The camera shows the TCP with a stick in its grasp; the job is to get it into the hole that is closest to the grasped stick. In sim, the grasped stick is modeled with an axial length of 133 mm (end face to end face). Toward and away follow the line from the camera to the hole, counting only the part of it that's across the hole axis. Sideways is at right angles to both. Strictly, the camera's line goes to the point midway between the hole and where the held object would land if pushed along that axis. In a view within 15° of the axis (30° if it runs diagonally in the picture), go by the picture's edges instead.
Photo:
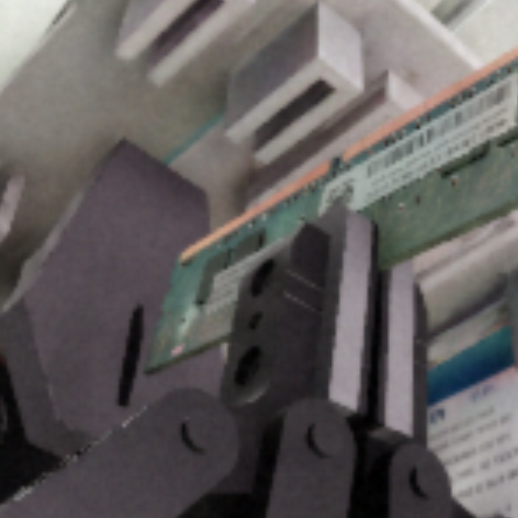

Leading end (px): (162, 314)
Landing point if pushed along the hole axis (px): (99, 359)

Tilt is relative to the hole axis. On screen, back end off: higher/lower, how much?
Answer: Lower, 4°

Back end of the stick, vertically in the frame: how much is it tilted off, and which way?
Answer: 4°, down

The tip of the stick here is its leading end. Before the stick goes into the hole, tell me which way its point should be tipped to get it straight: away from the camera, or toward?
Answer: Toward

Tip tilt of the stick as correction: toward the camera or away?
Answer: As correction, the tip should be tilted 15° toward the camera.
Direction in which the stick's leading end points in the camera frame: [-0.61, 0.34, 0.71]
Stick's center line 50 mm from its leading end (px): (290, 245)
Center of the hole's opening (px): (132, 353)
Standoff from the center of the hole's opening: 25.9 mm
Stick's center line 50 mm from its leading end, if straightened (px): (315, 203)
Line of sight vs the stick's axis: 32 deg
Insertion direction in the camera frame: [-0.70, 0.50, 0.51]

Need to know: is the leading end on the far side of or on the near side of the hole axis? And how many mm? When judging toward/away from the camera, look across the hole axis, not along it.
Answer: Near side, 10.3 mm

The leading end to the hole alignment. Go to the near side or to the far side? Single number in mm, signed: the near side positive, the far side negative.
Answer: -10.3
